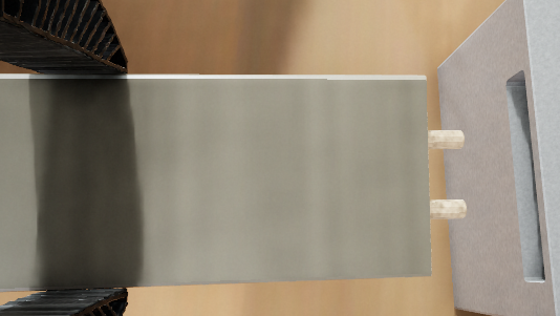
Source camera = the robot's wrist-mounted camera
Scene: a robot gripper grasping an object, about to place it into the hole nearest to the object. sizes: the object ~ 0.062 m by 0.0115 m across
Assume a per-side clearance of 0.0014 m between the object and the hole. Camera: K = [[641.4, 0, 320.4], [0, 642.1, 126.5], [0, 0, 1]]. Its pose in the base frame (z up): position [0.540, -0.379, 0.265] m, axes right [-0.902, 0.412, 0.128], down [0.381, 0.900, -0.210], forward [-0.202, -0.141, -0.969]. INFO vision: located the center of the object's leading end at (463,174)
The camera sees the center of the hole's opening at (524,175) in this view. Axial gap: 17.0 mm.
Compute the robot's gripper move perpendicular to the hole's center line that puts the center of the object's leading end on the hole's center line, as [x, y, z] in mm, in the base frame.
[0.6, 1.4, 6.9]
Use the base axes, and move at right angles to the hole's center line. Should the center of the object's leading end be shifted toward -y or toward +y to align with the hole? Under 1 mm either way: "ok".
+y
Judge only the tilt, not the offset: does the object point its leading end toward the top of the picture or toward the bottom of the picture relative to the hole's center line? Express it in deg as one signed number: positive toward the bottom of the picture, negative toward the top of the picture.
0
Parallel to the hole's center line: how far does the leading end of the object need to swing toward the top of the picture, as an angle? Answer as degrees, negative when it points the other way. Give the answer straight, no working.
0
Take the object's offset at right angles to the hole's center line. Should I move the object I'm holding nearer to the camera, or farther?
I should move it nearer.
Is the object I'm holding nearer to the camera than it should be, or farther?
It's farther than it should be.
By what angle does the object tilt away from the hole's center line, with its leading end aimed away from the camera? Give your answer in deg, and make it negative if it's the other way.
0
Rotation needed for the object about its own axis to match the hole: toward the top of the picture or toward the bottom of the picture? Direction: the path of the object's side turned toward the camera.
up
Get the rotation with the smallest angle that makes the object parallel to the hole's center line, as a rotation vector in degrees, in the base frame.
[0, 0, 0]
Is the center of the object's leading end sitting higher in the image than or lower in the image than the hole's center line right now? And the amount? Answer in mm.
higher, 1 mm
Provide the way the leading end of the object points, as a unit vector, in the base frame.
[-0.92, 0.39, 0.01]
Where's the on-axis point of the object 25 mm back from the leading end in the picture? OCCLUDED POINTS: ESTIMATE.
(386,175)
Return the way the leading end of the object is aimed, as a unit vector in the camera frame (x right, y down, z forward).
[0.99, -0.01, 0.12]
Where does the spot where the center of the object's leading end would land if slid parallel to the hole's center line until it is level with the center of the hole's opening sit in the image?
(514,173)
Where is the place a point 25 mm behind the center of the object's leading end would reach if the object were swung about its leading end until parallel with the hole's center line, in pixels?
(386,175)
